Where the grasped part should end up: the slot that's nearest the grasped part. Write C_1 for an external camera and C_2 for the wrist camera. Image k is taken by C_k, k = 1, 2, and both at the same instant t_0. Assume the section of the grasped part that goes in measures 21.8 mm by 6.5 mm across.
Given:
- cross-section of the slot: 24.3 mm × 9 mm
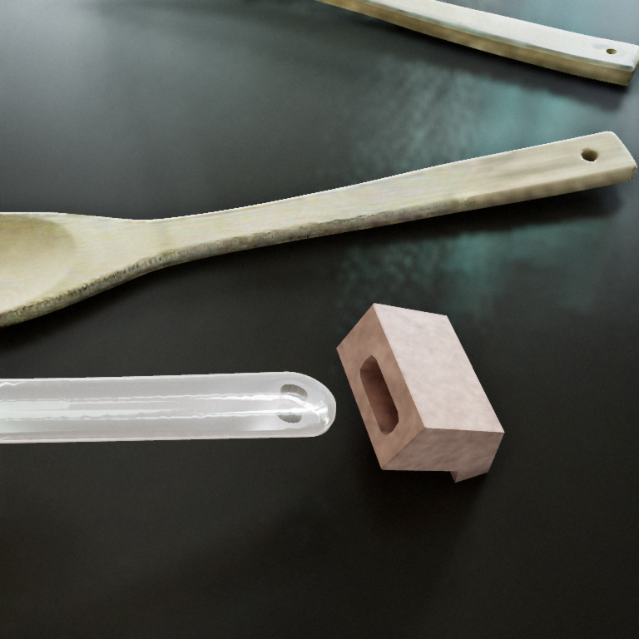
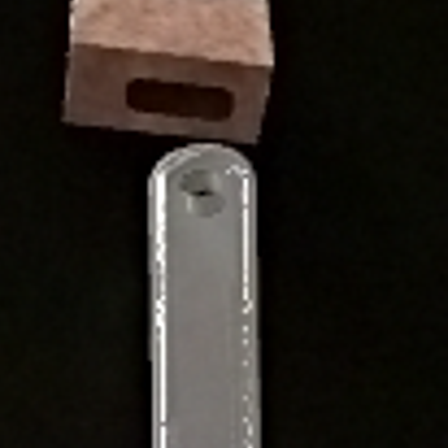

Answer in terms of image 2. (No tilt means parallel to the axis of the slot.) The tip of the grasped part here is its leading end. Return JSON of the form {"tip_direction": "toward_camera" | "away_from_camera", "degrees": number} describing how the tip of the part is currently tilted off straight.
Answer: {"tip_direction": "toward_camera", "degrees": 8}
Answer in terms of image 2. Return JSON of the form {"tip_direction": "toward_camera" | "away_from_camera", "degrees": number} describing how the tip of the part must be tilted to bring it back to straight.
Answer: {"tip_direction": "away_from_camera", "degrees": 8}
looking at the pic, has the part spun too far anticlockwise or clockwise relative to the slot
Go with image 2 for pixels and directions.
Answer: anticlockwise
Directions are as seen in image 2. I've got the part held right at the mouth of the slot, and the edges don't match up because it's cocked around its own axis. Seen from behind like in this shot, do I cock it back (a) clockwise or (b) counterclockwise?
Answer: a
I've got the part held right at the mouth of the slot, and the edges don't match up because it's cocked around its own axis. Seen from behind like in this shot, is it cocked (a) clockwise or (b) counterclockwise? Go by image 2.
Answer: b
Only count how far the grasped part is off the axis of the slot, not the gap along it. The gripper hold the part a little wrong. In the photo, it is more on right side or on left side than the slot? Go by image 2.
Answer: Right side
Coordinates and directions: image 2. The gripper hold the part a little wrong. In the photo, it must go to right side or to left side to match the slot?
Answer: Left side
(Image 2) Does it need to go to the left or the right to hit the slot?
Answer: left
